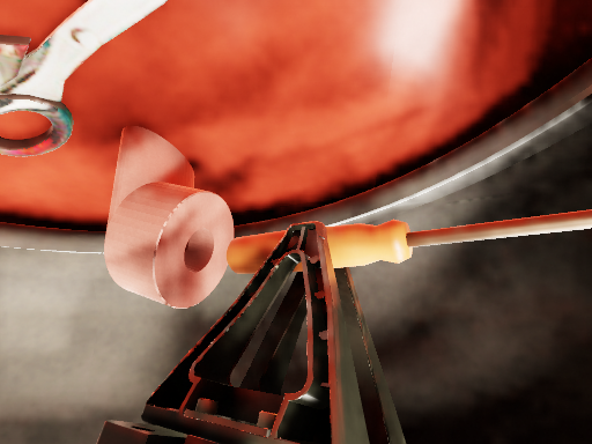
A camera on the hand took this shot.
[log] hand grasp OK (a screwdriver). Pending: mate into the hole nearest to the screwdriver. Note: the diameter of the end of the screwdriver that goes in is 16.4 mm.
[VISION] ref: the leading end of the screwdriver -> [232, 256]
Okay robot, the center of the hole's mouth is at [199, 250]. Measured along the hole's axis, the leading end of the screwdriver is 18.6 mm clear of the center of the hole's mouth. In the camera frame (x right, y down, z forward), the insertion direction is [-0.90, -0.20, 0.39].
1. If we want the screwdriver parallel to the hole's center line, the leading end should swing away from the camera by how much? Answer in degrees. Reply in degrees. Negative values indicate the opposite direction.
-11
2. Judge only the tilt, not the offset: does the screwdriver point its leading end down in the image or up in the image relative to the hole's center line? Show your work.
Leading end at [232, 256]
50 mm back along its center line: [335, 245]
If it were straight, that would be at [338, 286]
The difference has a component of 37.1 px up in the image
At about 2.63 px/mm, that's 37.1 / 2.63 = 14.1 mm
Its rear end leans asin(14.1 / 50) = 16° that way, so its leading end points down in the image
Answer: down
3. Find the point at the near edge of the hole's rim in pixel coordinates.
[185, 246]
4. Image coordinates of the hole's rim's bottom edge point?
[192, 272]
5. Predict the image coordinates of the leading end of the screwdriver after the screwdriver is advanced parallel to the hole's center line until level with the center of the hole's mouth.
[198, 246]
